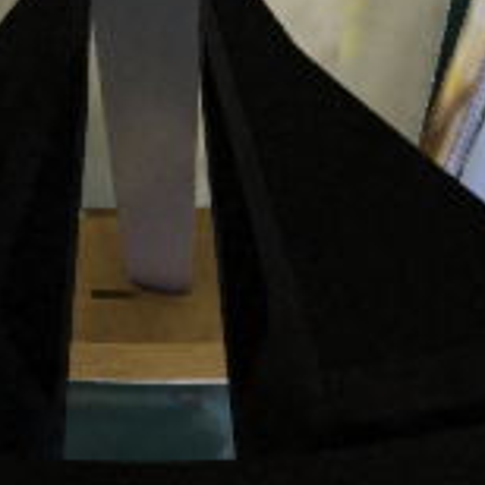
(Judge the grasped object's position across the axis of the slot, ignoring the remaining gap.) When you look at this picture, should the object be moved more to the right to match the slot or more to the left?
left
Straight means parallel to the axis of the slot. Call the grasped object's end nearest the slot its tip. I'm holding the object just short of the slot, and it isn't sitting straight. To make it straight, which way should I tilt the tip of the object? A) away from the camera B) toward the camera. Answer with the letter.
B
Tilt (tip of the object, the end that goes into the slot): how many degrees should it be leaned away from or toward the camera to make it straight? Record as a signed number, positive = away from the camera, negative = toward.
-5.5°
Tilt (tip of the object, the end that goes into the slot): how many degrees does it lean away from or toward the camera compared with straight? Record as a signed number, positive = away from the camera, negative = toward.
5.5°
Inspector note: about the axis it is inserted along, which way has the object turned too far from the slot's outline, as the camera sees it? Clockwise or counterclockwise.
clockwise
